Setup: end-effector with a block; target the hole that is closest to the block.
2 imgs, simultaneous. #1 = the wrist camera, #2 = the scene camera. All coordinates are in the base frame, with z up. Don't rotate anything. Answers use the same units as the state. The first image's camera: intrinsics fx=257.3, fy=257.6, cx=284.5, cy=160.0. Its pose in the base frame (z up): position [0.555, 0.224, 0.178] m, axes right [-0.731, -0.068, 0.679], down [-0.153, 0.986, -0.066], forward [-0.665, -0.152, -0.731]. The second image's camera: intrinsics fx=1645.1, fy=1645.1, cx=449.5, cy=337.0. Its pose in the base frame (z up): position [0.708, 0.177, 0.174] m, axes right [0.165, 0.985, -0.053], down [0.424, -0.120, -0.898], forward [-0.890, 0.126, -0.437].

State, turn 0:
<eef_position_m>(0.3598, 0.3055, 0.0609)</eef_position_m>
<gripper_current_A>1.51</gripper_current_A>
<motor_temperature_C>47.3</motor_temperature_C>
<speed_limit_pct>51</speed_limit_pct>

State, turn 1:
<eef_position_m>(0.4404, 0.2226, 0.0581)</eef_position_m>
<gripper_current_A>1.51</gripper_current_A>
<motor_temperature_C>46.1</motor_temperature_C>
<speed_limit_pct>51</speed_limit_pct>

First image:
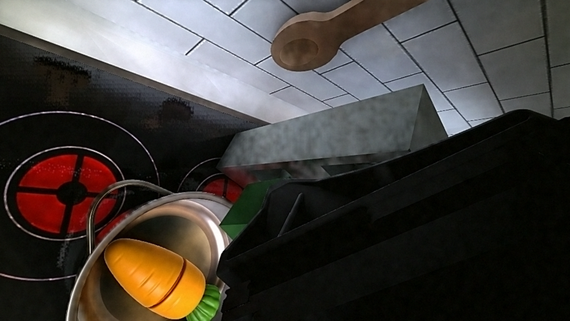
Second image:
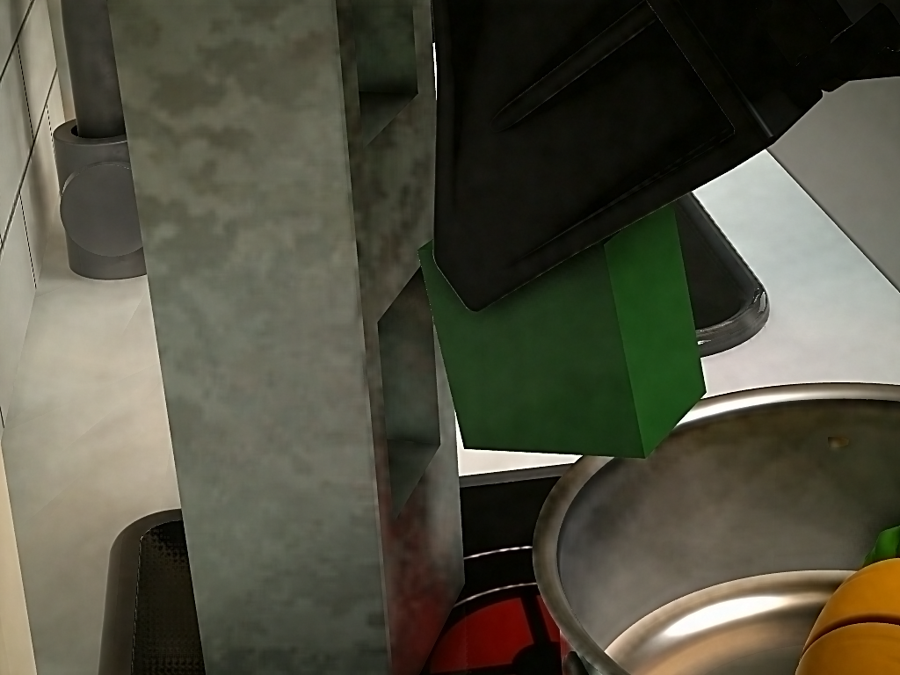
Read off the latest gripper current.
1.51 A

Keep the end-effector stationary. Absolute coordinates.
(0.4404, 0.2226, 0.0581)

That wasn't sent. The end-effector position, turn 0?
(0.3598, 0.3055, 0.0609)
